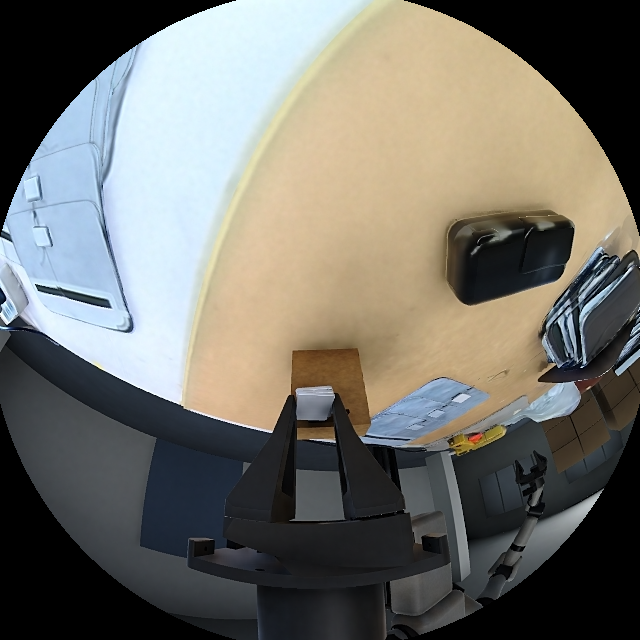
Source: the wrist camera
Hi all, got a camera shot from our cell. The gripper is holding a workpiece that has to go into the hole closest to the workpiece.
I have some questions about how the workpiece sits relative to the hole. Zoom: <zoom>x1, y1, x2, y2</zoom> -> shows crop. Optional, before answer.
<zoom>240, 360, 360, 480</zoom>
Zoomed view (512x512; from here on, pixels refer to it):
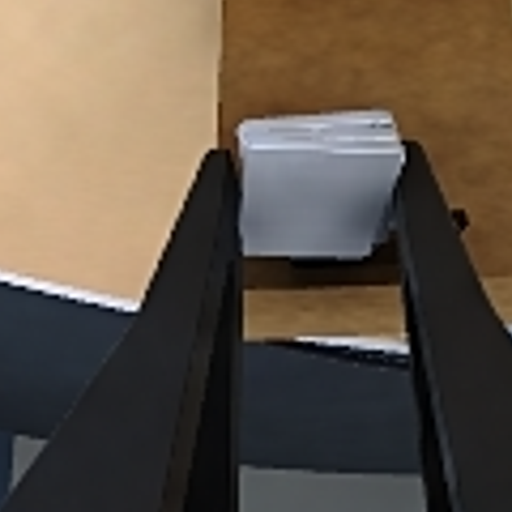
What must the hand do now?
Swing the workpiece's tail end 3° nearer to the camera, pivoting on its leading end. Move the workpiece 9.5 mm to the right. Then guide it straight in.
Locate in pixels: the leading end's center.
(321, 243)
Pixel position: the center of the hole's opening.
(380, 240)
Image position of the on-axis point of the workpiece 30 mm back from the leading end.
(319, 148)
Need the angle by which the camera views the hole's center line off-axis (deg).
22°
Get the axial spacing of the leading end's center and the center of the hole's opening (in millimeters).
0.1 mm
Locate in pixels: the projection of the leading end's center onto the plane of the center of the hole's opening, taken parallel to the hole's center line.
(321, 243)
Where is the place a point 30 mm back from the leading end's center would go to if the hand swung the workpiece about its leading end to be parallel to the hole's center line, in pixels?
(317, 159)
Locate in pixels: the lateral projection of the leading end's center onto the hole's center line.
(380, 239)
